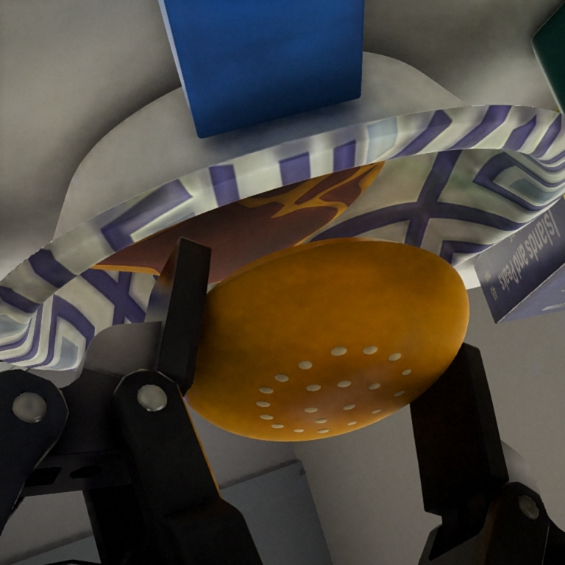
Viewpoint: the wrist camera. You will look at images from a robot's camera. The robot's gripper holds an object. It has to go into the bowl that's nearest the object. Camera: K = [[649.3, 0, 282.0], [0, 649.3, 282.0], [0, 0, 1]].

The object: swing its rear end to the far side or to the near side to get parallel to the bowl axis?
far side

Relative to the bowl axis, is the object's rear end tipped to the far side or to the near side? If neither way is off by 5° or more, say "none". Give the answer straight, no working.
near side

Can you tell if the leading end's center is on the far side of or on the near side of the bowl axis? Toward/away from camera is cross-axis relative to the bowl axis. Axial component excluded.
near side

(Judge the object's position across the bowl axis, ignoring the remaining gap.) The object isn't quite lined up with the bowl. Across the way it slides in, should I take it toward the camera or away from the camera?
away

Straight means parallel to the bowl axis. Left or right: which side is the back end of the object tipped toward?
Left
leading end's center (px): x=315, y=326
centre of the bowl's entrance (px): x=293, y=283
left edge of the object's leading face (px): x=187, y=363
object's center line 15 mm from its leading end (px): x=330, y=379
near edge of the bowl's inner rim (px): x=262, y=193
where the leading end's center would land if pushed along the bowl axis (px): x=298, y=274
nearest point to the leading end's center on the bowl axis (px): x=309, y=333
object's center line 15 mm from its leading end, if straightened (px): x=335, y=386
